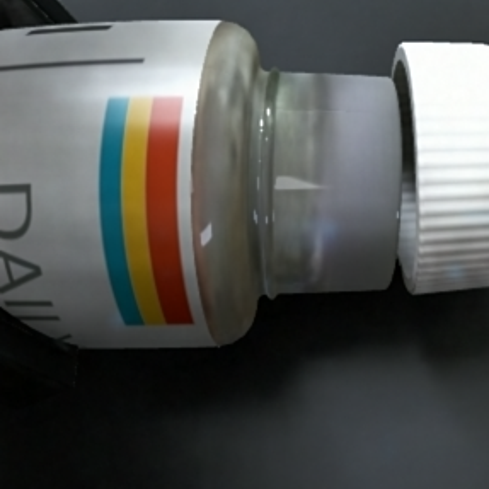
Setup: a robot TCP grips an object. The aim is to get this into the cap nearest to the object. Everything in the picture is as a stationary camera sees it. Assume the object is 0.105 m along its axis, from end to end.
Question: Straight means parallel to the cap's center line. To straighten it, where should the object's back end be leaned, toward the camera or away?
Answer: It should be leaned away from the camera.

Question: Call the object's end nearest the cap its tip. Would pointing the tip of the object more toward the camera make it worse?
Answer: No

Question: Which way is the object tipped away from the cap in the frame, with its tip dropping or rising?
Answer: dropping

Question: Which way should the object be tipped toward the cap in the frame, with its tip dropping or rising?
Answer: rising

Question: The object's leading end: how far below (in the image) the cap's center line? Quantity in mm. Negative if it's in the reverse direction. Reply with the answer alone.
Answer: +2.1

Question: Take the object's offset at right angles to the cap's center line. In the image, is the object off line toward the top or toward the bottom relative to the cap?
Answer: Toward the bottom

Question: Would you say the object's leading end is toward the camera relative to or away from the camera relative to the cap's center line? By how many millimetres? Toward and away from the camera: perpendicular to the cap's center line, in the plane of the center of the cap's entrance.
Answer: Hard to tell from this view: somewhere between 4.0 mm toward and 6.0 mm away. A closer look or another angle would help.
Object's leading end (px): (380, 183)
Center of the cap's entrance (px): (400, 169)
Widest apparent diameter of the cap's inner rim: 219 px
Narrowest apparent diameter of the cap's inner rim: 25 px
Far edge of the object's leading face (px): (365, 182)
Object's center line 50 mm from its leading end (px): (86, 185)
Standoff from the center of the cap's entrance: 3.0 mm
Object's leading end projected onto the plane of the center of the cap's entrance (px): (398, 182)
